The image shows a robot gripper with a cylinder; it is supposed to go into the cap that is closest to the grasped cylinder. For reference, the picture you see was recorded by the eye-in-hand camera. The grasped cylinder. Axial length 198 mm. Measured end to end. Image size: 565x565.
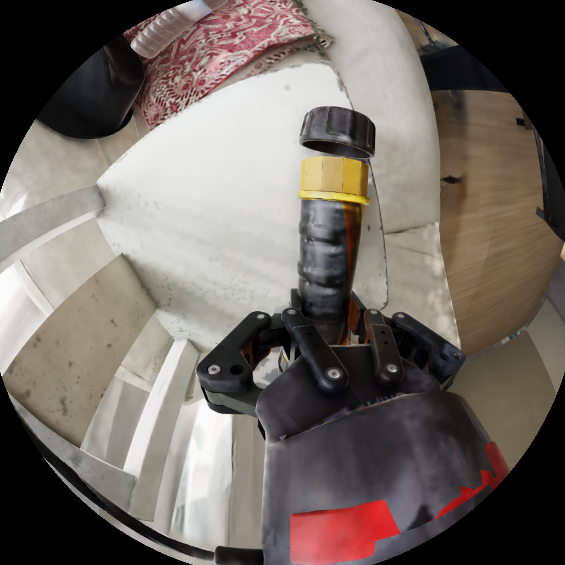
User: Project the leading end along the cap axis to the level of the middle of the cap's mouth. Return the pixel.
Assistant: (337, 149)
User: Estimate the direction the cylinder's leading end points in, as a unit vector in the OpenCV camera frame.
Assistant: [0.03, -0.92, -0.38]
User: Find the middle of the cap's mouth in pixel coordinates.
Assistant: (336, 149)
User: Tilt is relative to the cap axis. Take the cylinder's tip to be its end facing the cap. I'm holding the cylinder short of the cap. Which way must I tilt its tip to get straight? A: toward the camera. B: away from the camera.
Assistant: A
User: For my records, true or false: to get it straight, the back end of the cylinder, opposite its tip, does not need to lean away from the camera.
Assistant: False
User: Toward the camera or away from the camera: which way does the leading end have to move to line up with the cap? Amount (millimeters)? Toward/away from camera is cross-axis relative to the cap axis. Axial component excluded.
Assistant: Hard to tell from this view: somewhere between 7 mm toward and 10 mm away. I'd look again from closer, or from another side.
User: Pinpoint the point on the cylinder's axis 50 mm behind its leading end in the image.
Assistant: (330, 234)
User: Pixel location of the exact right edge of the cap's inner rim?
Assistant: (370, 157)
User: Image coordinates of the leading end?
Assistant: (334, 164)
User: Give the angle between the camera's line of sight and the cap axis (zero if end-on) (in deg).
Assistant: 79.5 deg
